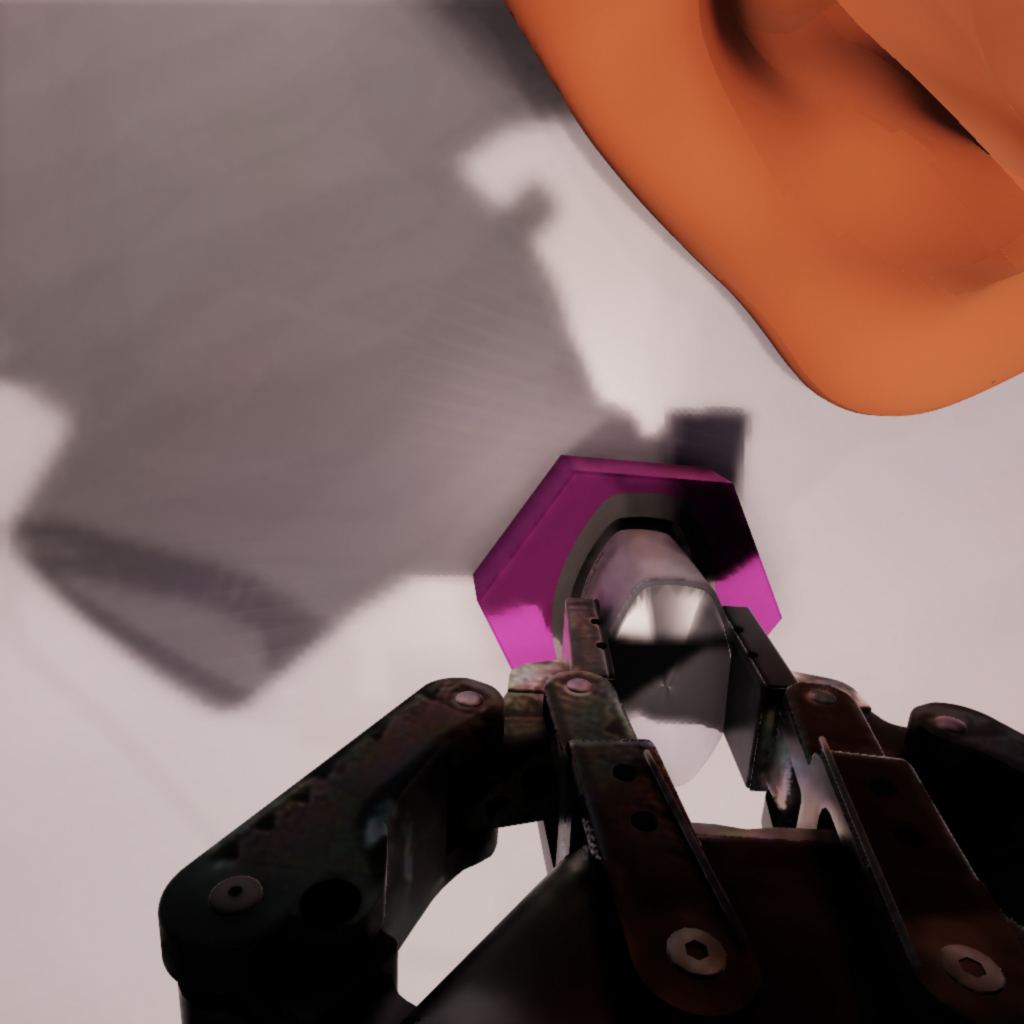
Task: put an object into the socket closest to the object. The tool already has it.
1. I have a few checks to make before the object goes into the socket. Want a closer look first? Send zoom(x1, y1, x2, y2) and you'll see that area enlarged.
zoom(400, 420, 800, 820)
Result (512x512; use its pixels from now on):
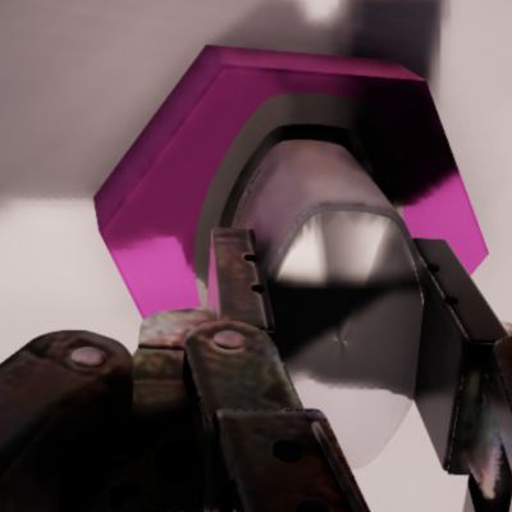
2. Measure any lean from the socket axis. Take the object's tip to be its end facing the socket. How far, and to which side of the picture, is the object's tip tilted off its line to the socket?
7.0° to the right
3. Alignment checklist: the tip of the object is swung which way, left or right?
right
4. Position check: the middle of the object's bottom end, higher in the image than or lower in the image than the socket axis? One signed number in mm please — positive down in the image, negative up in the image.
-1.1
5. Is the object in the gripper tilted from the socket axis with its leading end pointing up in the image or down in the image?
Down
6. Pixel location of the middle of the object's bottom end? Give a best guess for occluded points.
(300, 251)
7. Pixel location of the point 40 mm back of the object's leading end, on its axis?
(334, 328)
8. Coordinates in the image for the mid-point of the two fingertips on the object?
(322, 286)
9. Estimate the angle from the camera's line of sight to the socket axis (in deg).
27.3°
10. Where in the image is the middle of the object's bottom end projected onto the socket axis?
(307, 255)
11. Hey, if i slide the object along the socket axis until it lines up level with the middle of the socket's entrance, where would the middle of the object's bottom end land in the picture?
(292, 238)
